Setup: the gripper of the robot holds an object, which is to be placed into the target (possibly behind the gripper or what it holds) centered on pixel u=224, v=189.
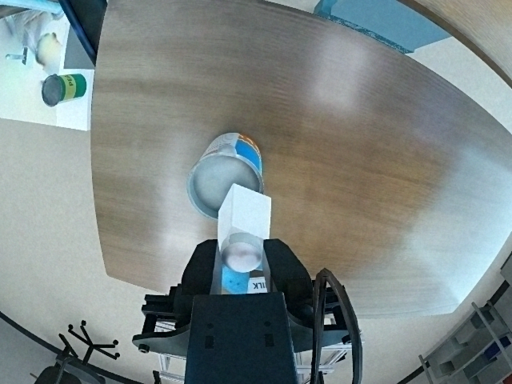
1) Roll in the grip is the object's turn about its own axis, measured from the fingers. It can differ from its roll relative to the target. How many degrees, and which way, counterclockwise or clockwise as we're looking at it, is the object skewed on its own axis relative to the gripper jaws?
27 degrees clockwise

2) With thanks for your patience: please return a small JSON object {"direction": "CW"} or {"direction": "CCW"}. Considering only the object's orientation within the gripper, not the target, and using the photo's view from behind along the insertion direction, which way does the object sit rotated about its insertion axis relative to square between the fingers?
{"direction": "CW"}

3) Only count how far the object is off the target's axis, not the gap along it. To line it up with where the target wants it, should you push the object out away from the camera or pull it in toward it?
Pull in

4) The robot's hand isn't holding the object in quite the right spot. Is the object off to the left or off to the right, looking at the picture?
It's off to the right.
